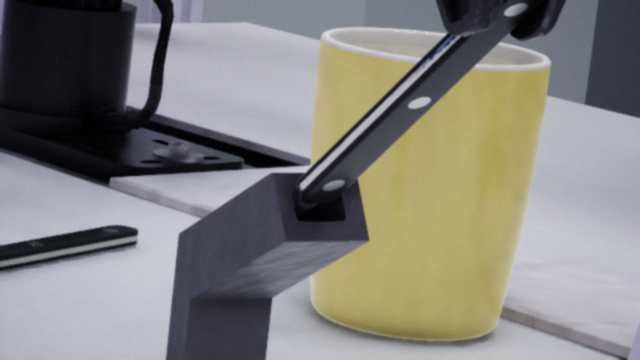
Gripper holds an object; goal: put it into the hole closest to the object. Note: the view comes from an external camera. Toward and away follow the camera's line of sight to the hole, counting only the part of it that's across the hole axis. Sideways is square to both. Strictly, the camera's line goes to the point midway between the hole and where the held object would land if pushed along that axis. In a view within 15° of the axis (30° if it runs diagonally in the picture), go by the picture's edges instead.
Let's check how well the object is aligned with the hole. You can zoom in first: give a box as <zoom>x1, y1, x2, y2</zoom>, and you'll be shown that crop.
<zoom>200, 100, 400, 300</zoom>
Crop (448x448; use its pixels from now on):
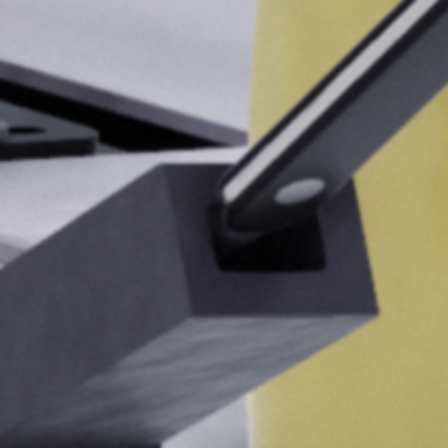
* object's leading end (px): (245, 217)
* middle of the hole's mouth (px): (266, 237)
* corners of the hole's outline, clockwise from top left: (204, 202), (315, 202), (328, 272), (217, 273)
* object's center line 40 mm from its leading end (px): (405, 62)
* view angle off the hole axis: 38°
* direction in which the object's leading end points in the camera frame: [-0.49, 0.47, 0.73]
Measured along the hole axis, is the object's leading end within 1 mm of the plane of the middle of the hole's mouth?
yes
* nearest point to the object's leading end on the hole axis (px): (268, 236)
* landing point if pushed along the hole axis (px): (243, 218)
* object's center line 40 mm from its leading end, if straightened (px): (415, 109)
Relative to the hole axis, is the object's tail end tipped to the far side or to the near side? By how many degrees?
far side, 4°
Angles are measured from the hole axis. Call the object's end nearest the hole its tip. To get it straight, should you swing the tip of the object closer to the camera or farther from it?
farther
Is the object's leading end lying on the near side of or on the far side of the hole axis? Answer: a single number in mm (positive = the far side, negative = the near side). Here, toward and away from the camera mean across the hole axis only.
-1.6
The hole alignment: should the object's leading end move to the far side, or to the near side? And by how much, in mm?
far side, 1.6 mm
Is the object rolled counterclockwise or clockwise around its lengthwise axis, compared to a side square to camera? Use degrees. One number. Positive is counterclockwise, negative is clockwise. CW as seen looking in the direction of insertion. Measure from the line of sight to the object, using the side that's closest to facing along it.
-33
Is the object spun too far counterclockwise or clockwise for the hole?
Counterclockwise
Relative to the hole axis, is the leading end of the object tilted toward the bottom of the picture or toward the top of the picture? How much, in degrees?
down, 8°
